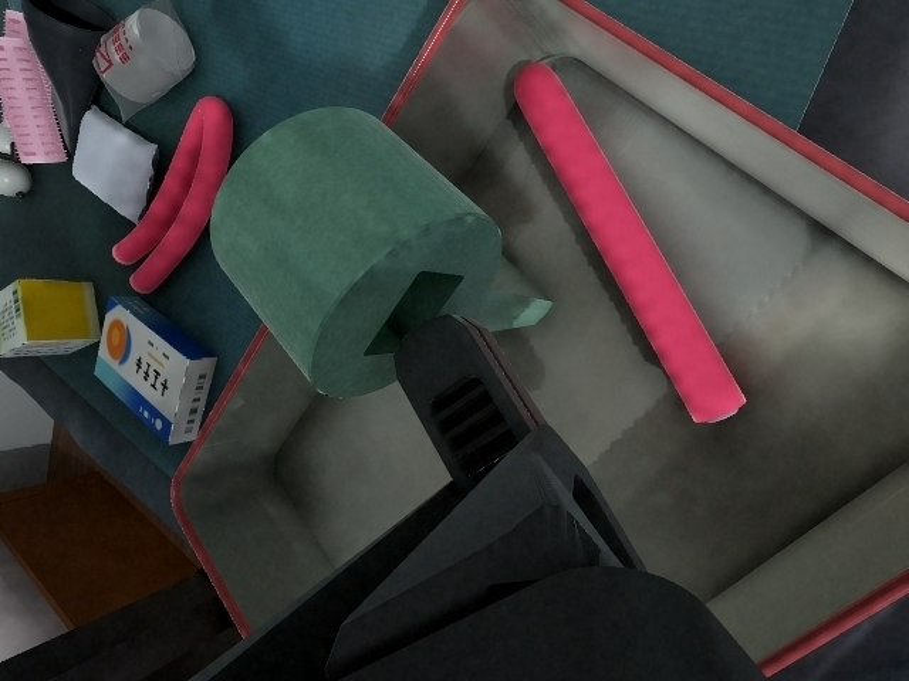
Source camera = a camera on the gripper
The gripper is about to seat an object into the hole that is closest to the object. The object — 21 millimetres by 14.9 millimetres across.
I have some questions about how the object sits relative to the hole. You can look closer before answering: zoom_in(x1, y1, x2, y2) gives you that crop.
zoom_in(340, 210, 650, 520)
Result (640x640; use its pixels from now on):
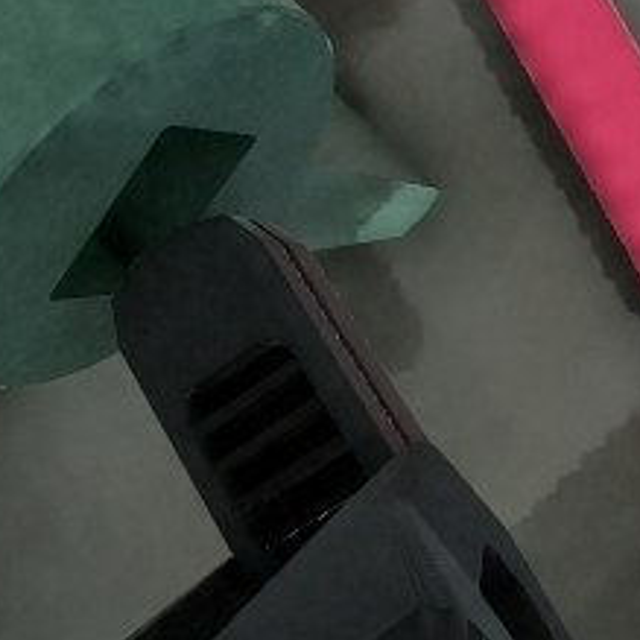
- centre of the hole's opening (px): (155, 216)
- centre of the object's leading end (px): (185, 246)
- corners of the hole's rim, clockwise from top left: (166, 124), (259, 135), (147, 290), (45, 301)
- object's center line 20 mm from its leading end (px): (272, 394)
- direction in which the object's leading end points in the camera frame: [-0.50, -0.83, 0.27]
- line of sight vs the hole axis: 64°
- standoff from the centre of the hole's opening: 5.2 mm
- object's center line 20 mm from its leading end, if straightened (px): (300, 368)
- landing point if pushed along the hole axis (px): (157, 216)
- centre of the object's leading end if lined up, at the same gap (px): (183, 246)
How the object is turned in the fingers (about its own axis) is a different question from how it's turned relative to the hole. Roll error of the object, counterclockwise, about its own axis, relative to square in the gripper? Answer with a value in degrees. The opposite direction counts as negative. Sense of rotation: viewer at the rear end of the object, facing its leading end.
-1
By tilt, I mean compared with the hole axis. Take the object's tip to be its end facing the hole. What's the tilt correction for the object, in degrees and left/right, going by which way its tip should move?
12° left
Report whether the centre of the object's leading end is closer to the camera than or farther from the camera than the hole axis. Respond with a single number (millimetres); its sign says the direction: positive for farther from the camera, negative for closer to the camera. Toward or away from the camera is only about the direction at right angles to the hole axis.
+0.3
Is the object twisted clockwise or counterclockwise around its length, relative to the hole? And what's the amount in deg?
8° clockwise
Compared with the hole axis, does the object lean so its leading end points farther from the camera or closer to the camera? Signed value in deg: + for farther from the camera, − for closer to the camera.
-5
